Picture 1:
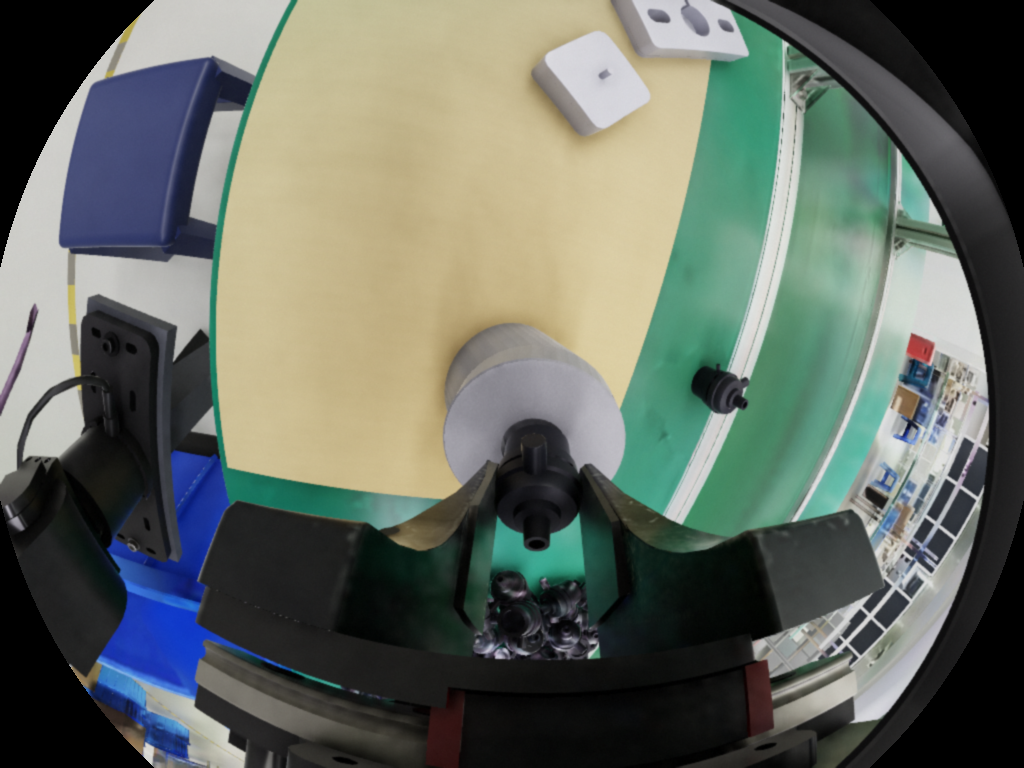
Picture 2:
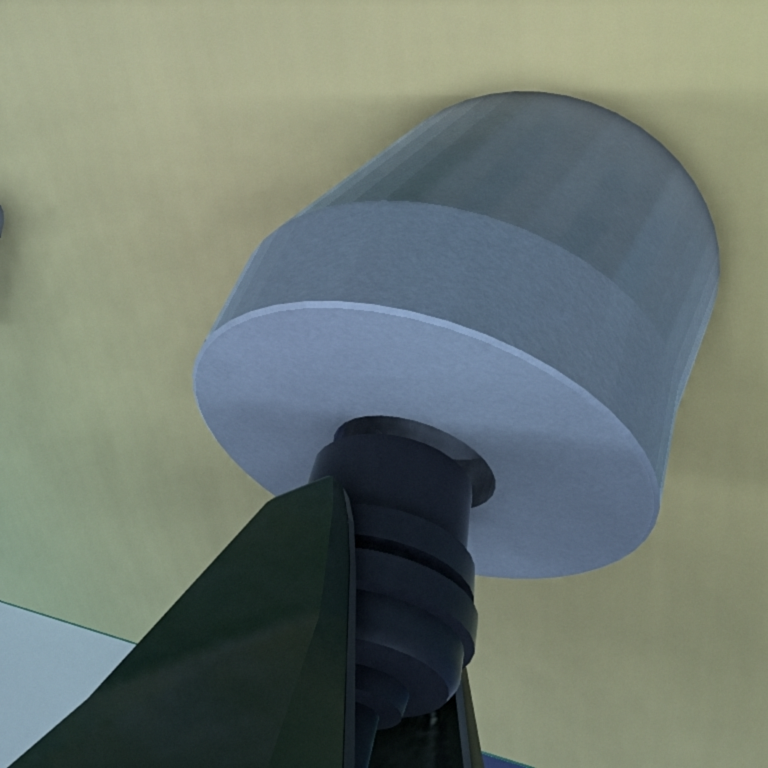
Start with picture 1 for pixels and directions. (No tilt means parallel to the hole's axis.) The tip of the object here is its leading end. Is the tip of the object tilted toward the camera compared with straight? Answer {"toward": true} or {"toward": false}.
{"toward": true}

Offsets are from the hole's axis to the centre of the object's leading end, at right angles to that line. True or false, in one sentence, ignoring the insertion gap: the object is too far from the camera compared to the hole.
False, it is not too far from the camera.

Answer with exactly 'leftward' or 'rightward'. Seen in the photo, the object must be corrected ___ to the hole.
leftward

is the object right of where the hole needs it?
yes
